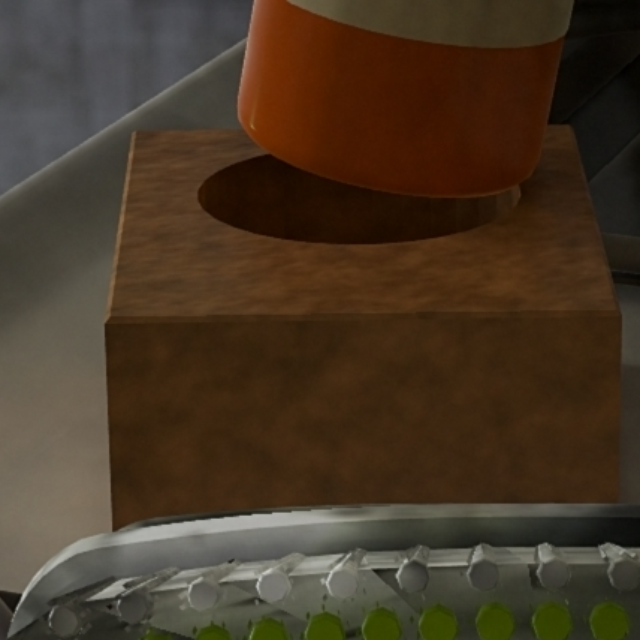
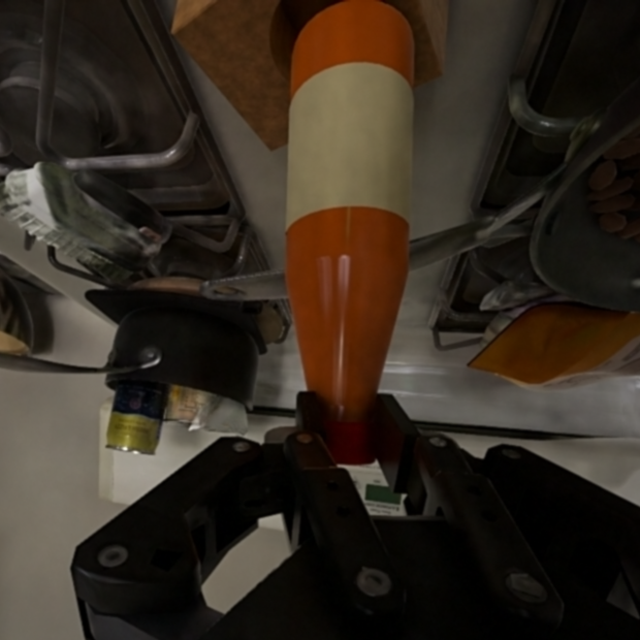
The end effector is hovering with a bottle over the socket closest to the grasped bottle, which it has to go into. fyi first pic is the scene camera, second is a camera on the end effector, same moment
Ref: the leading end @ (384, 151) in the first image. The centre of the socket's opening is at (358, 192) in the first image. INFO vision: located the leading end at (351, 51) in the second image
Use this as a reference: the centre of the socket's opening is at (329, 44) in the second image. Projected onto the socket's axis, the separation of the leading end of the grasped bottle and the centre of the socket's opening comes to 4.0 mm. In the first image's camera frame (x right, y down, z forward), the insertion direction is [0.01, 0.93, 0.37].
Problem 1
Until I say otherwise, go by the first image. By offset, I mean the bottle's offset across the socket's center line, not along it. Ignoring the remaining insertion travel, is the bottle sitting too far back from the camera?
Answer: Yes.
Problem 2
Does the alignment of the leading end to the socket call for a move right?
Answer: No
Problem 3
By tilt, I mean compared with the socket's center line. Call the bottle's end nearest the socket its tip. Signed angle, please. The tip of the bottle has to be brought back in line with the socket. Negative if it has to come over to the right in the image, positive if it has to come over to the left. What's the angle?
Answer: -10°
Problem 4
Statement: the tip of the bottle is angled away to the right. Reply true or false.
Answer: false
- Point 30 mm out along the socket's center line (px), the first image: (357, 2)
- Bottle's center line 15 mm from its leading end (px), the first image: (401, 59)
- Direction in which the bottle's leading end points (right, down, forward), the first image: [-0.17, 0.91, 0.37]
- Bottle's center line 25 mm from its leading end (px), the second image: (349, 112)
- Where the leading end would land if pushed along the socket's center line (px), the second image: (352, 43)
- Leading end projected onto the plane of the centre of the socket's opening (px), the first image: (384, 176)
